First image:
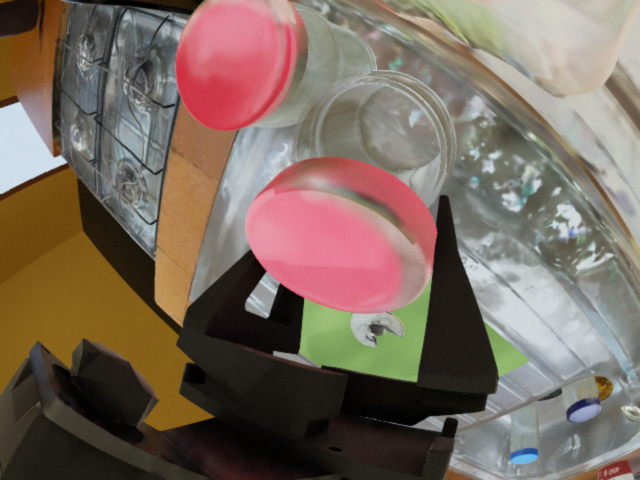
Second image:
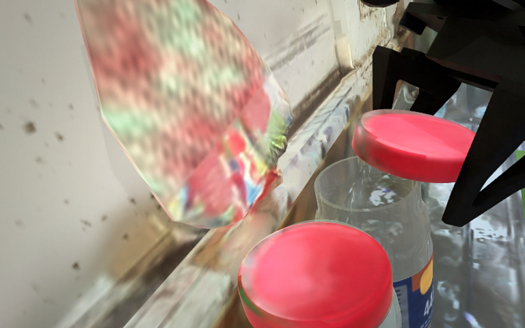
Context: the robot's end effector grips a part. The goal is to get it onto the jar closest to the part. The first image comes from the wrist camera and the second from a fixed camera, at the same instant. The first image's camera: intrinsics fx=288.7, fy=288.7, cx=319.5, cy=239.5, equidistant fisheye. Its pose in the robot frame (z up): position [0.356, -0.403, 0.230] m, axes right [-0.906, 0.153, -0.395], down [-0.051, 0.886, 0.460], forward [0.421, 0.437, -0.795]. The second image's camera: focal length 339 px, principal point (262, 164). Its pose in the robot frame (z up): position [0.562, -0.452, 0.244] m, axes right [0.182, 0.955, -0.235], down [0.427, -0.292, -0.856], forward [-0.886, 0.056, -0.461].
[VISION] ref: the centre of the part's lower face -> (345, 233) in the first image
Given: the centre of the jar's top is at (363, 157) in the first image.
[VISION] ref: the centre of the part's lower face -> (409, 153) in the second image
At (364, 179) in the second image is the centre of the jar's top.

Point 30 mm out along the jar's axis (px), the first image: (337, 178)
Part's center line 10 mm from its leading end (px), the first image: (336, 251)
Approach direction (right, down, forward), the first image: [0.40, -0.46, 0.79]
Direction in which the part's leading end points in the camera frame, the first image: [0.38, -0.69, 0.62]
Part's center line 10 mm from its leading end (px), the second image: (414, 138)
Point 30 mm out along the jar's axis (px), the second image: (359, 137)
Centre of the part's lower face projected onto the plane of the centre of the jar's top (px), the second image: (410, 171)
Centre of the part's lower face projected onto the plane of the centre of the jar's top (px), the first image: (355, 219)
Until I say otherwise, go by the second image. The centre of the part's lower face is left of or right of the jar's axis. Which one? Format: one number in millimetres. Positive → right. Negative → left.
27.1
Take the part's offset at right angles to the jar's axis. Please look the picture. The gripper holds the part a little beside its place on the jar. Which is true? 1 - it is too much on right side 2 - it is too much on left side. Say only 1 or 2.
1
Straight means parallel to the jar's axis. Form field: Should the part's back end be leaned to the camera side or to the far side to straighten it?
The back end should be leaned 5° to the camera side.
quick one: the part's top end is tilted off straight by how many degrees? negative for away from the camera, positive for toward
-5°
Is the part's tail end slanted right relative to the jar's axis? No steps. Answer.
Yes
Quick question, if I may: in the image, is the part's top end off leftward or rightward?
It is off 16° rightward.
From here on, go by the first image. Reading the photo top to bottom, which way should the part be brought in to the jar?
Toward the top
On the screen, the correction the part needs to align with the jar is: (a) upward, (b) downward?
(a) upward
